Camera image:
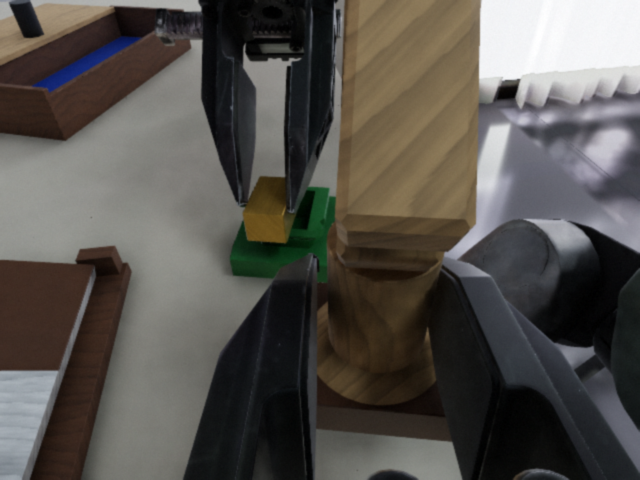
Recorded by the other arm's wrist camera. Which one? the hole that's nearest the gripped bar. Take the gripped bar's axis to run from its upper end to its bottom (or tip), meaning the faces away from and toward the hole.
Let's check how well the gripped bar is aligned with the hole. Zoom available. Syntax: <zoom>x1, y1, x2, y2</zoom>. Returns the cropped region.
<zoom>210, 160, 370, 320</zoom>
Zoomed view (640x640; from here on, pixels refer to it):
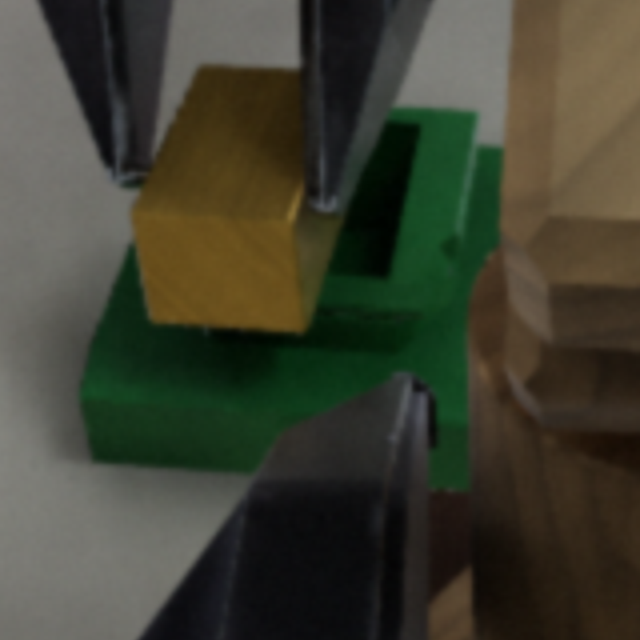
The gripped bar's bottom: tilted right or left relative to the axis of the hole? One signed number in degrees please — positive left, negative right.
-1
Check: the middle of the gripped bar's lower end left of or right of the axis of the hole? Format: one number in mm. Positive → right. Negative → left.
-7.7
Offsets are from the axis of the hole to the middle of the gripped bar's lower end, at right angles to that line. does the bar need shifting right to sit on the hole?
yes
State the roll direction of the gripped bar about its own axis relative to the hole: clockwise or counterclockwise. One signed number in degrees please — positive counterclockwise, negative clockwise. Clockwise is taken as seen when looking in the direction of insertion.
-2
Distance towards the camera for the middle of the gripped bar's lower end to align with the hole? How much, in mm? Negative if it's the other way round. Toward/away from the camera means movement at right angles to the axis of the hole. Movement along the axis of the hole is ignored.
-11.1
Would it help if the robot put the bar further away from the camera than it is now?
Yes
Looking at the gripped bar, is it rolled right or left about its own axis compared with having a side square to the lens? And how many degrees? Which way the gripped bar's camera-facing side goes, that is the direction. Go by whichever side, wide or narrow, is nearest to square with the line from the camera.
left, 18°
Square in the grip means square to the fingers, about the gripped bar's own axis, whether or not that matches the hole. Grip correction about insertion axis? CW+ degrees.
-3°
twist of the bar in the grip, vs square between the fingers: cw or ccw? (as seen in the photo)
cw
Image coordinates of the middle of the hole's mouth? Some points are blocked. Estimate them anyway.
(326, 192)
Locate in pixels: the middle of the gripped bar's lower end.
(257, 250)
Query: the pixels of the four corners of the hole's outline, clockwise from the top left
(270, 114), (423, 122), (389, 279), (219, 269)
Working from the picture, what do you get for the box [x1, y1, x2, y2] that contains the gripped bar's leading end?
[147, 171, 358, 338]
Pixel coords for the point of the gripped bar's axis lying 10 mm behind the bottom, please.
(246, 170)
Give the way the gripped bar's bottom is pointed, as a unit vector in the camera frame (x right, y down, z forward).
[0.04, 0.76, 0.65]
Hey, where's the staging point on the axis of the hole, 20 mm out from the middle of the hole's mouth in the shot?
(314, 34)
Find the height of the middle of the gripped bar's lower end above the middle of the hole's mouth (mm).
1.9 mm
